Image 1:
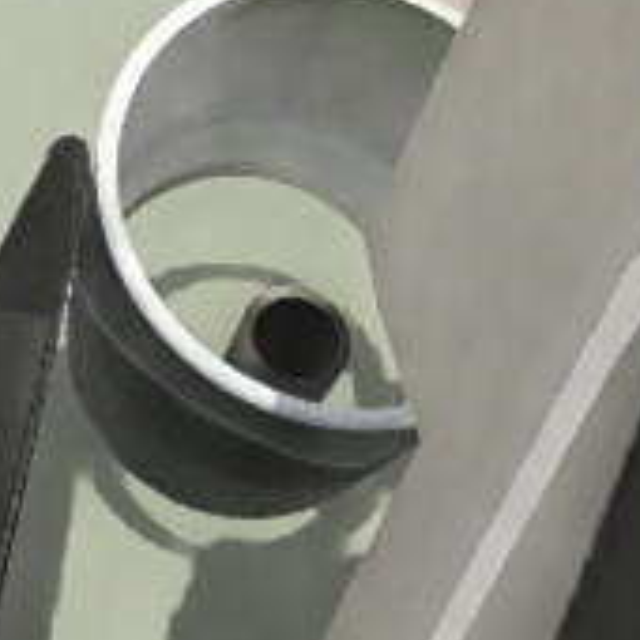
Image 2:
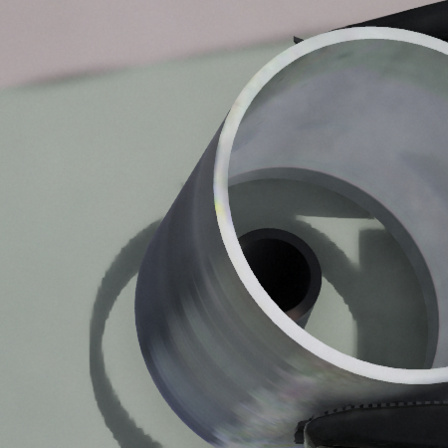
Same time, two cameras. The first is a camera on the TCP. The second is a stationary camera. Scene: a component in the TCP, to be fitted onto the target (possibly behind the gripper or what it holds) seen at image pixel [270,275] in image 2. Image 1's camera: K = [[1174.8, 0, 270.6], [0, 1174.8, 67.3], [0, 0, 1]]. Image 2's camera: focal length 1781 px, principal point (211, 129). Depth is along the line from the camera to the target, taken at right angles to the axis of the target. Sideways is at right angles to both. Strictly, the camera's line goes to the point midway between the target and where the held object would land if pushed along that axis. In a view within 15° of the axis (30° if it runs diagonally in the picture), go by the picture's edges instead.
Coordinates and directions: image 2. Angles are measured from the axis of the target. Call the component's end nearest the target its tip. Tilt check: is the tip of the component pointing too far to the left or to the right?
left
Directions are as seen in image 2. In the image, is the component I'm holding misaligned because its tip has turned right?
No
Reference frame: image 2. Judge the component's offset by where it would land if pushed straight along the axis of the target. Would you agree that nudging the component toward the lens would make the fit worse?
Yes
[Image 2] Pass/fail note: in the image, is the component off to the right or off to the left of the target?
Off to the right
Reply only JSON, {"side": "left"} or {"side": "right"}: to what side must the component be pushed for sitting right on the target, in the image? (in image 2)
{"side": "left"}
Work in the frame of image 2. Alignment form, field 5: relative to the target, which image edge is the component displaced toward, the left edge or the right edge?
Right edge
